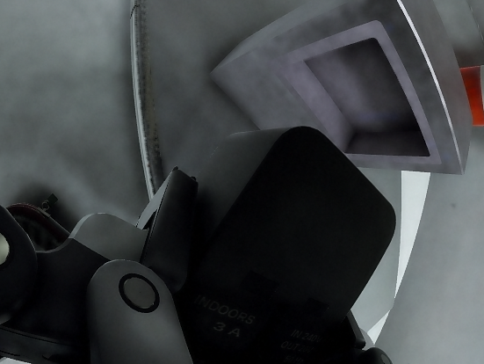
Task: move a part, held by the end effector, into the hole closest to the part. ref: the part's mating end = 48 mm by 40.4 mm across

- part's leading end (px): (317, 167)
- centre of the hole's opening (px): (357, 110)
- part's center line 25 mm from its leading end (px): (273, 238)
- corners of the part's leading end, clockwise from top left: (244, 129), (315, 120), (400, 211), (318, 191)
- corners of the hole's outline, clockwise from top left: (278, 68), (375, 36), (431, 157), (344, 153)
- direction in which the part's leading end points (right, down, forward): [0.55, -0.80, 0.22]
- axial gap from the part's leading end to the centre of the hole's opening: 26.6 mm
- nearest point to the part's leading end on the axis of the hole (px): (324, 171)
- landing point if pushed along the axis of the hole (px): (351, 106)
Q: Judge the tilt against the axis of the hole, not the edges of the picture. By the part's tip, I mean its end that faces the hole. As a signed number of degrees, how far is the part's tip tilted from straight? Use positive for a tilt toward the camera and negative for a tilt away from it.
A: +7°
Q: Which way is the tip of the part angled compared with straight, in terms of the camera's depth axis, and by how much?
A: Toward the camera, 7°
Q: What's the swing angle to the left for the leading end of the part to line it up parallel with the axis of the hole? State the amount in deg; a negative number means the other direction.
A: +1
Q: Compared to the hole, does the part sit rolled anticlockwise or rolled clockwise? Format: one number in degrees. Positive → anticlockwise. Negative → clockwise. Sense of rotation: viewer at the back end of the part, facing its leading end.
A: +7
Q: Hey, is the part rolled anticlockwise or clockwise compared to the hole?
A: anticlockwise
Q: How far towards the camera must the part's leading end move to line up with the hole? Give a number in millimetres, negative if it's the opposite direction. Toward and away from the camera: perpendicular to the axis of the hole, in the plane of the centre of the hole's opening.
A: -0.4
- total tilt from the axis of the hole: 7 degrees
